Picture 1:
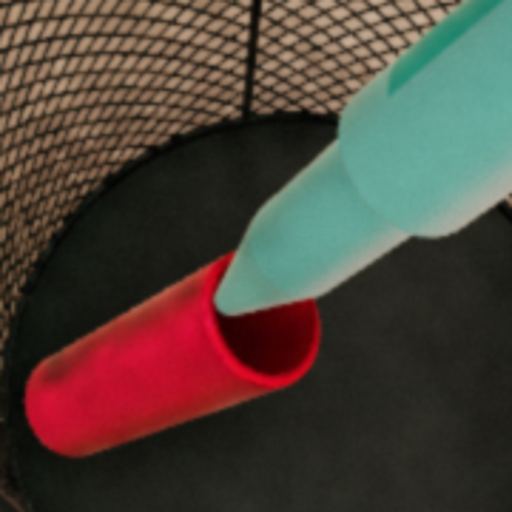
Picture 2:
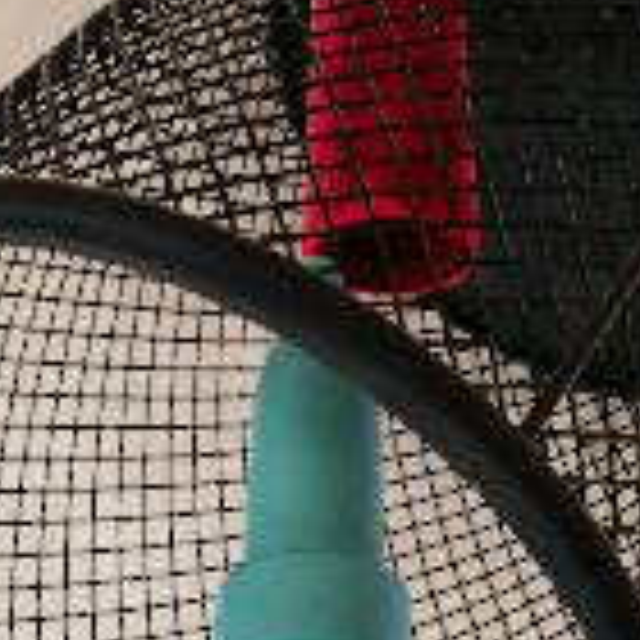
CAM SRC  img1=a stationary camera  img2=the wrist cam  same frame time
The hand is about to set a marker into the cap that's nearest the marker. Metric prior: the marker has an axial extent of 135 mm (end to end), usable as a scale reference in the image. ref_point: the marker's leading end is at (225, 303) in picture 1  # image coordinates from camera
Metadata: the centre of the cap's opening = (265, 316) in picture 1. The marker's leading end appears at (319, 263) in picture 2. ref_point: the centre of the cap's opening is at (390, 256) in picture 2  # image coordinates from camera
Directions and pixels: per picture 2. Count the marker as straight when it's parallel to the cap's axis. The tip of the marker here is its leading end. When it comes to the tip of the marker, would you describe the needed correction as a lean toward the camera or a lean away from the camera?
Toward

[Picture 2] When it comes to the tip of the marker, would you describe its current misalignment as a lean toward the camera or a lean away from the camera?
Away

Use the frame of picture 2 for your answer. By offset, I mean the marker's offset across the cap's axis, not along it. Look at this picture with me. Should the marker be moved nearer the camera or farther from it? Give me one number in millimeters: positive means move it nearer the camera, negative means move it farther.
-4.7 mm

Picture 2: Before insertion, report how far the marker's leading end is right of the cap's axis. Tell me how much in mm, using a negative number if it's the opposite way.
-6.5

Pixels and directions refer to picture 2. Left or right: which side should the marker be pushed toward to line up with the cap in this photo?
right
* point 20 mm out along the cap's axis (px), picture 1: (377, 264)
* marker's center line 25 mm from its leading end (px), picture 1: (349, 207)
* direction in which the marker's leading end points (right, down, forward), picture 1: [-0.54, 0.45, 0.71]
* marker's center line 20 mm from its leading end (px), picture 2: (316, 444)
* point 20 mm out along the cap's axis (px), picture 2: (392, 446)
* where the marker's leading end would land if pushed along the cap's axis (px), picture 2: (319, 230)
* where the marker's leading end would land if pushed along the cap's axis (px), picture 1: (207, 312)
